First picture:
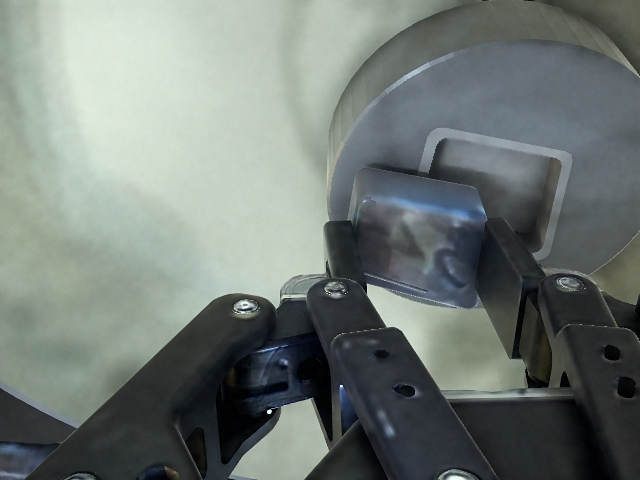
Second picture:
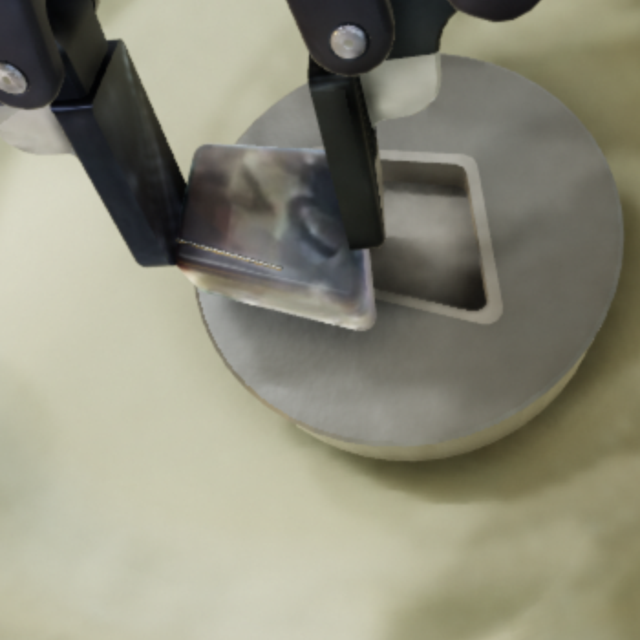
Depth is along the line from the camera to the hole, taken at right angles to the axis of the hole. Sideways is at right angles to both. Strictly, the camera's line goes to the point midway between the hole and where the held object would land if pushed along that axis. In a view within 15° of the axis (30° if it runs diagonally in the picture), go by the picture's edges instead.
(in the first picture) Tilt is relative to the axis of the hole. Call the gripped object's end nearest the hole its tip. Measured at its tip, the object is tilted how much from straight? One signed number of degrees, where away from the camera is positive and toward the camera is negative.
+3°
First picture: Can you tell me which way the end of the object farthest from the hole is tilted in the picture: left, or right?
Right
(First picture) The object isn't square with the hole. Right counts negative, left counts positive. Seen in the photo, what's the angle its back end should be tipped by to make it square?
2°
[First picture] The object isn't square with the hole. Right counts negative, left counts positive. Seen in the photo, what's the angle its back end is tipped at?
-2°
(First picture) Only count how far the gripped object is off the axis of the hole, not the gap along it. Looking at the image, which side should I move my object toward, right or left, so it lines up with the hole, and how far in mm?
Right, 23 mm
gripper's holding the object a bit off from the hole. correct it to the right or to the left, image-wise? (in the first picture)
to the right
